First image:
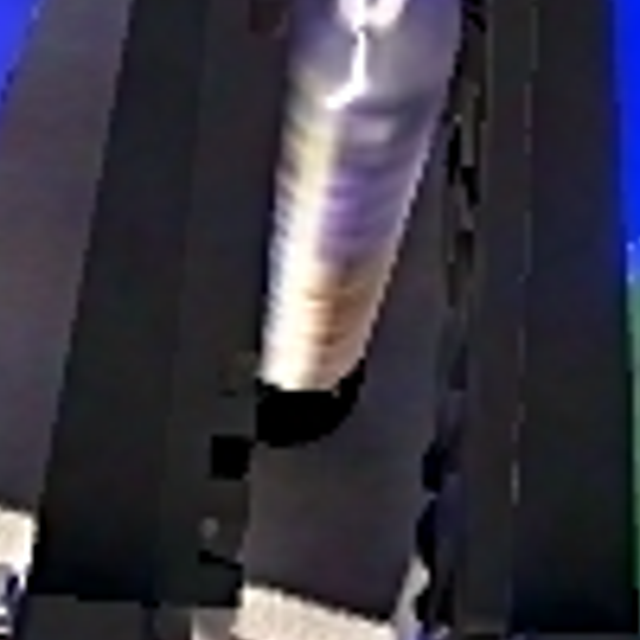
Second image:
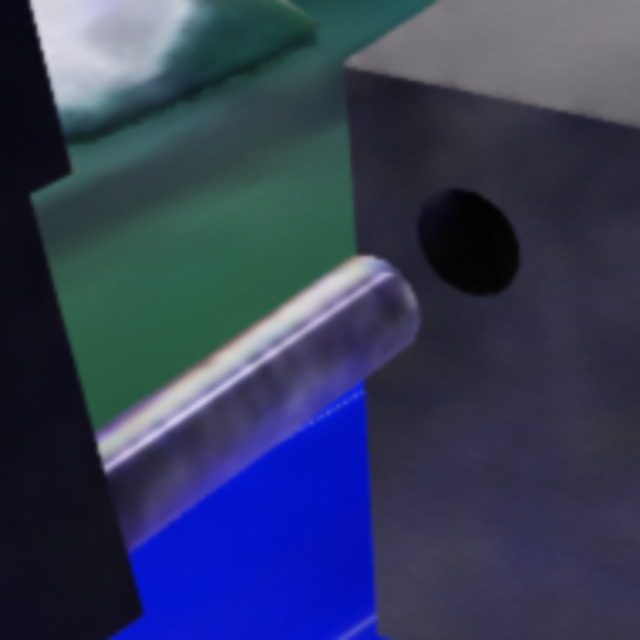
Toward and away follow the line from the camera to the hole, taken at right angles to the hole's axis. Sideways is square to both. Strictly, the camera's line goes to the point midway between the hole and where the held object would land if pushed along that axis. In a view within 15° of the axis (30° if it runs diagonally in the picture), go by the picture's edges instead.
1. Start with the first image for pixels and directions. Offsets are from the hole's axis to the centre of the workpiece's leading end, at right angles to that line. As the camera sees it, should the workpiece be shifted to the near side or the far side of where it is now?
the far side
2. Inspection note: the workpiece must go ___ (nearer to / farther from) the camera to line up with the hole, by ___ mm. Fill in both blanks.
Farther from, 0.8 mm
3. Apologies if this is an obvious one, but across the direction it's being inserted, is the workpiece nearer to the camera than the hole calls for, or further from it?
nearer
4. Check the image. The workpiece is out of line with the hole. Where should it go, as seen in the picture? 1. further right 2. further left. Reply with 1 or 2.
2
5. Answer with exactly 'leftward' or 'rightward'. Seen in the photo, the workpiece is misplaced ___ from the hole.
rightward
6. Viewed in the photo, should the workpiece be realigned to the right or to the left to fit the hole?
Left
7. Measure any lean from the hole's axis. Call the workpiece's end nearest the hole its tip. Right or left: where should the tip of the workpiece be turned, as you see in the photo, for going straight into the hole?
right
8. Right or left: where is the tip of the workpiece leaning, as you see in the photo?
left
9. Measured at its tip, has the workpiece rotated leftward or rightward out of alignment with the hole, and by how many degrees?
Leftward, 7°
